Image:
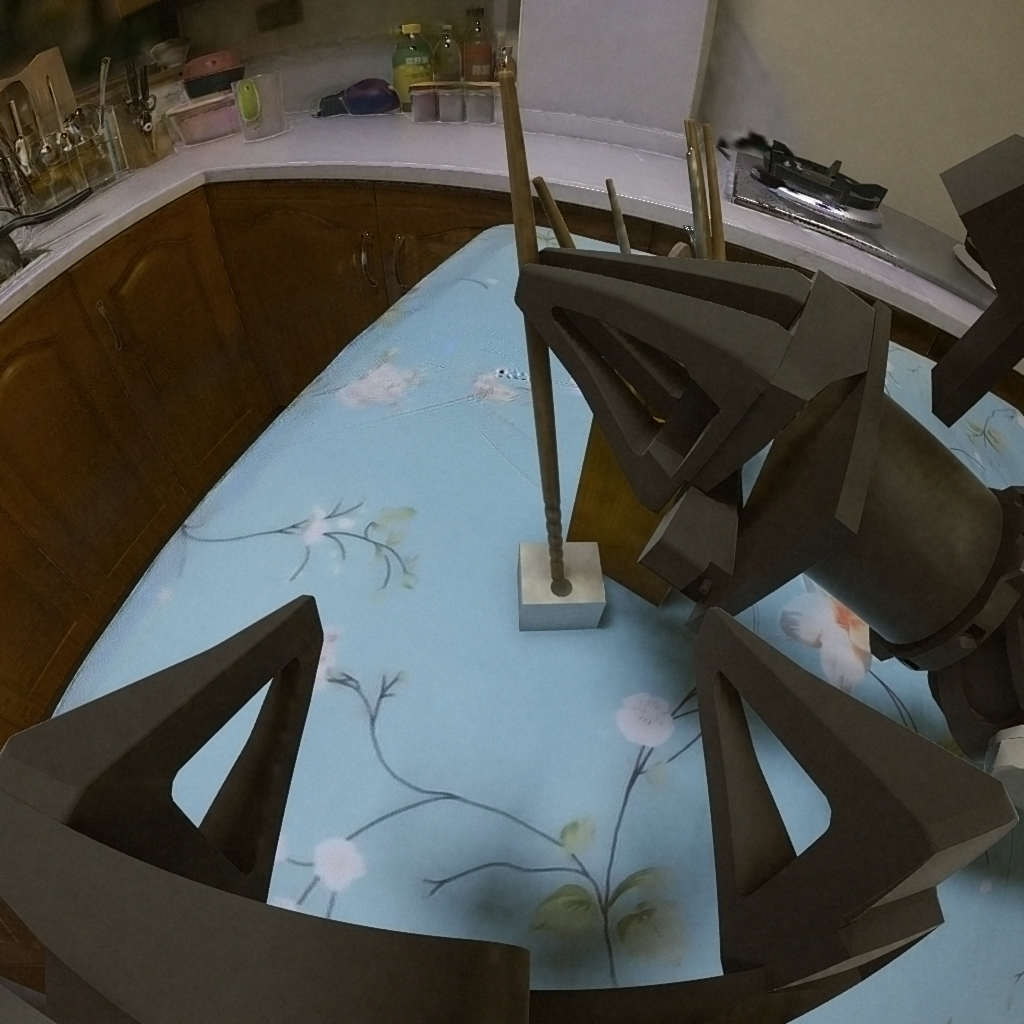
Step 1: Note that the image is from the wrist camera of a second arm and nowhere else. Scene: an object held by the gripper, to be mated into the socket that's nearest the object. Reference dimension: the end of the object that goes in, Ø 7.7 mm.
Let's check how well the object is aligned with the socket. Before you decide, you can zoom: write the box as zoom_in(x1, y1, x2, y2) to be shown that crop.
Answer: zoom_in(500, 520, 600, 620)
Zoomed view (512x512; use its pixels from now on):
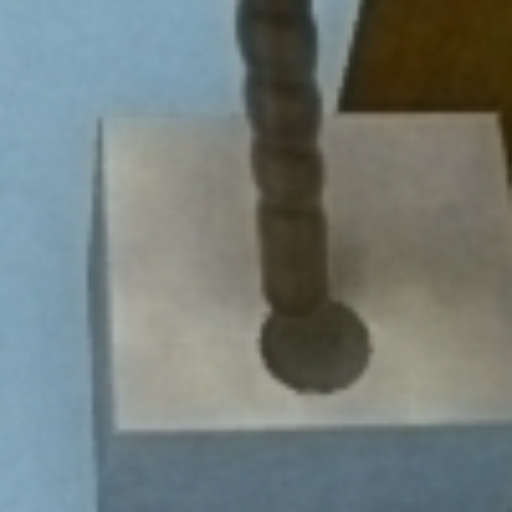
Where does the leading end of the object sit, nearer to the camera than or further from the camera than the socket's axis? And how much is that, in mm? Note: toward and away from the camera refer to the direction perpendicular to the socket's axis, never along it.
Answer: Further, 5.3 mm
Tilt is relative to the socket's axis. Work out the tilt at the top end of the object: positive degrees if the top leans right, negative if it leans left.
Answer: -8°
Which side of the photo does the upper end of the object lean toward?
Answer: The left.
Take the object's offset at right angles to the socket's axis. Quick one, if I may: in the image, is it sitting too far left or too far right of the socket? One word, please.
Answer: left
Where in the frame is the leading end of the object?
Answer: (297, 290)
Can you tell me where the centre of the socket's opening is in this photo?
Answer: (315, 344)
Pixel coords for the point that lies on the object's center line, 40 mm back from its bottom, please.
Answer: (280, 76)
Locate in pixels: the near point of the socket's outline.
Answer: (304, 394)
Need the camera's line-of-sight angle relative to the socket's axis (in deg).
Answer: 30°
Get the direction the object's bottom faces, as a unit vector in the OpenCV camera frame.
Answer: [0.11, 0.61, 0.78]
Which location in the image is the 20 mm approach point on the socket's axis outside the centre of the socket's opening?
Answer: (336, 248)
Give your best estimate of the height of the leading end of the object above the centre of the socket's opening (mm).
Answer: 1.5 mm
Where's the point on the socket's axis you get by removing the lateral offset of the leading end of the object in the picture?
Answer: (316, 338)
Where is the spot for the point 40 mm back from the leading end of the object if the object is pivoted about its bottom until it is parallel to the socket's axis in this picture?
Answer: (339, 79)
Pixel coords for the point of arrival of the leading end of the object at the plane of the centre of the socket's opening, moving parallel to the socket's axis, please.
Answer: (296, 297)
